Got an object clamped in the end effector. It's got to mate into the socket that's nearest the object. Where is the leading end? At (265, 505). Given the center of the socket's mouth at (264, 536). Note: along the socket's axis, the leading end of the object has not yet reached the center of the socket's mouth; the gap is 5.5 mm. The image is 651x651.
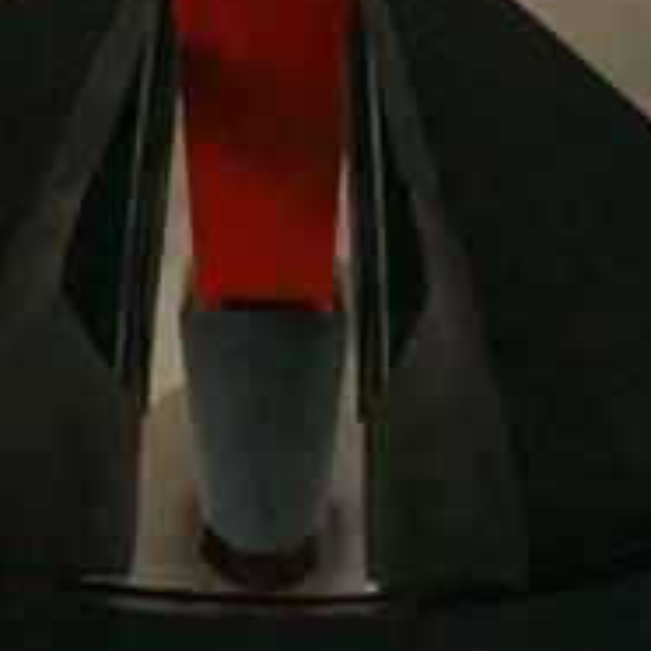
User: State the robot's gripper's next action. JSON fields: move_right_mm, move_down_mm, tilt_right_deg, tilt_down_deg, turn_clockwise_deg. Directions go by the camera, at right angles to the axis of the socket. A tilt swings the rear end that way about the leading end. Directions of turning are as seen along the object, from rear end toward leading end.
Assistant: {"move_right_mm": 0.1, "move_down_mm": 6.5, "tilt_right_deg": 3, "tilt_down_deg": 8, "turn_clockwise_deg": 0}

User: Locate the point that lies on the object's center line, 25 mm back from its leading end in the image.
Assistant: (265, 460)

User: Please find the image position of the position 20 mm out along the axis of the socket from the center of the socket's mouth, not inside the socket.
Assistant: (269, 517)

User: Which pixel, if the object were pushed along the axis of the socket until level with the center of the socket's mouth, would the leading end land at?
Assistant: (263, 510)
